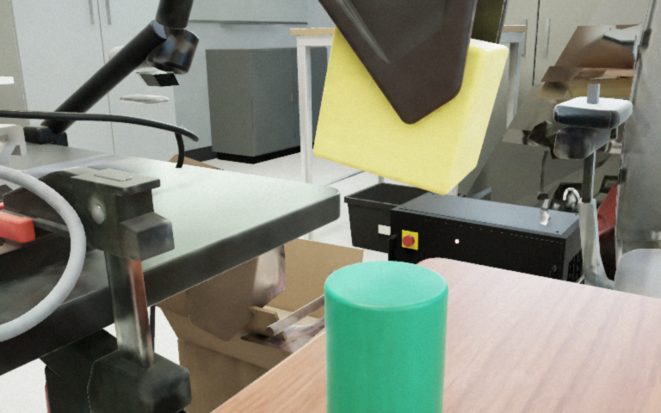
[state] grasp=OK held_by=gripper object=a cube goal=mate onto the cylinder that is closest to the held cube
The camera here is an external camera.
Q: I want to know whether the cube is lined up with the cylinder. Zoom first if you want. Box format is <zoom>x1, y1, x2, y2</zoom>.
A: <zoom>190, 60, 490, 360</zoom>
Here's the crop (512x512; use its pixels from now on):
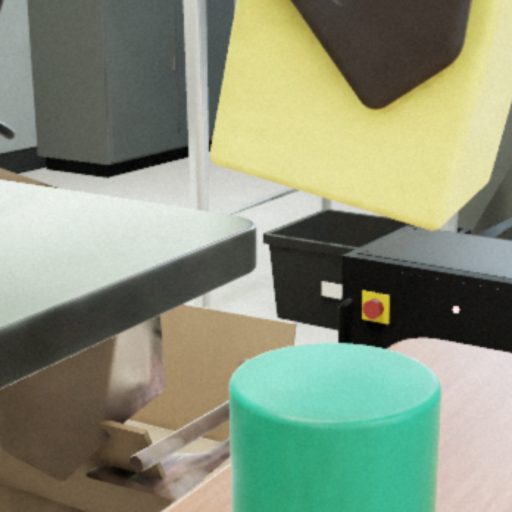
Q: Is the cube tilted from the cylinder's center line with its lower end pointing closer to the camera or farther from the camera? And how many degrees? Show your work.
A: If it were straight, the cube would be seen about 79° from end-on
It's seen about 75° from end-on
Its upper end leans 79 - 75 = 4° closer to the camera, so its lower end points farther from the camera
Final answer: farther, 4°
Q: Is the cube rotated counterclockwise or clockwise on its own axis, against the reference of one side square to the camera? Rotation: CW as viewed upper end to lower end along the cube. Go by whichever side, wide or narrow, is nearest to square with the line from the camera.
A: clockwise
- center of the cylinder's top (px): [334, 377]
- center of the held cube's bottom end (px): [355, 176]
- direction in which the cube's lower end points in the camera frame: [-0.18, 0.92, 0.34]
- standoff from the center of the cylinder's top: 28.7 mm
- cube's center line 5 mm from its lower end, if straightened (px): [355, 138]
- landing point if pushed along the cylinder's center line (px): [352, 379]
